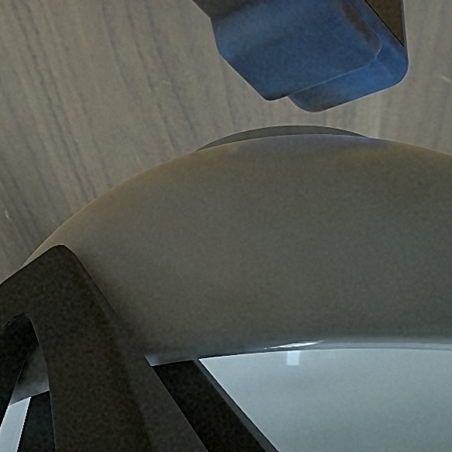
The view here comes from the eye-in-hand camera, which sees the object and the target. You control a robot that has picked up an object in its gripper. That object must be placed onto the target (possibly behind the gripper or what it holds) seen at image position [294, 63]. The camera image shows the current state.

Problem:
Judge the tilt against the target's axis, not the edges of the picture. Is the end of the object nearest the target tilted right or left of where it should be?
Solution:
left
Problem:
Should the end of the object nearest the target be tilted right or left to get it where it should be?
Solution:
right
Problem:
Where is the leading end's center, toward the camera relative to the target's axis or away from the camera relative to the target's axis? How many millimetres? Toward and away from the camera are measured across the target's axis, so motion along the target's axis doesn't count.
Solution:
Away, 10 mm
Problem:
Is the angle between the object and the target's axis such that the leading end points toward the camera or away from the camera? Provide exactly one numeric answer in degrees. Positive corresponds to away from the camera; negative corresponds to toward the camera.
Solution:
-4
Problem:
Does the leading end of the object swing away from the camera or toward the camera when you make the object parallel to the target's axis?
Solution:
Away
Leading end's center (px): (283, 191)
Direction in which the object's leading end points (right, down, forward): [0.03, -0.78, 0.62]
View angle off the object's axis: 60 degrees
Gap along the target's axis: 32 mm
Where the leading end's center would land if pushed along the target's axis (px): (287, 87)
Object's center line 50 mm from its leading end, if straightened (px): (277, 403)
